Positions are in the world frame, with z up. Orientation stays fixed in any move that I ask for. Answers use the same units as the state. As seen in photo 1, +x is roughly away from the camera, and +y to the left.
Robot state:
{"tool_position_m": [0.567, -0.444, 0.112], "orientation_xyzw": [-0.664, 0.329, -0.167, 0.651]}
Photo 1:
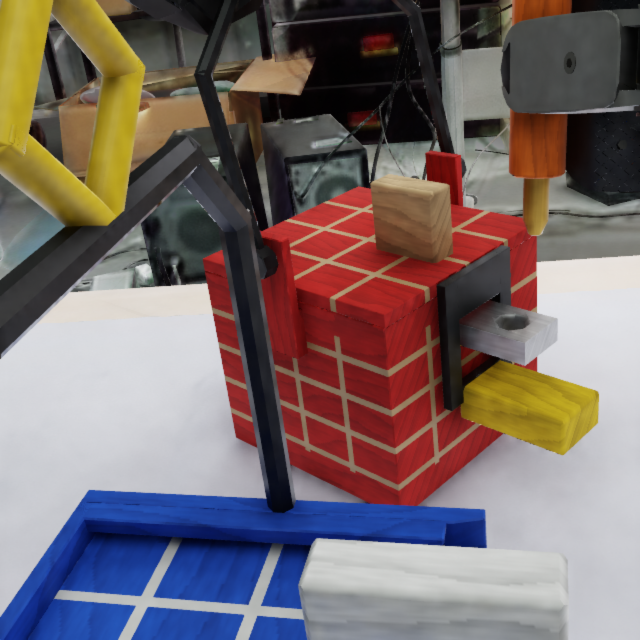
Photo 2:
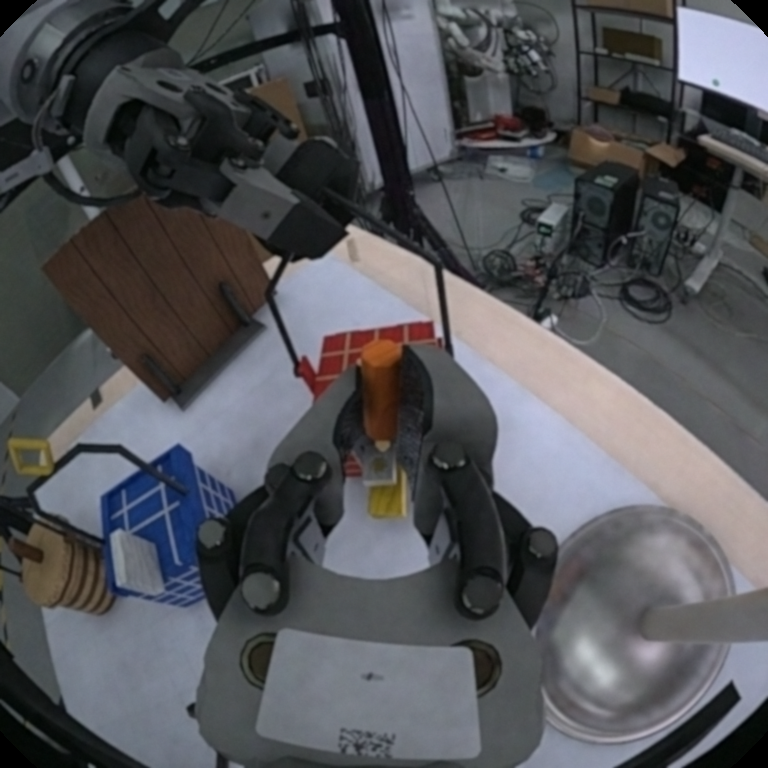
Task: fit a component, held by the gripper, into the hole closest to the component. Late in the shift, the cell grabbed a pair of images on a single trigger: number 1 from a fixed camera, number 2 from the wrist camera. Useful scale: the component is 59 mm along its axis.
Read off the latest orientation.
[-0.664, 0.329, -0.167, 0.651]

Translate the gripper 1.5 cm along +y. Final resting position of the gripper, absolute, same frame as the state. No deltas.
[0.567, -0.429, 0.112]
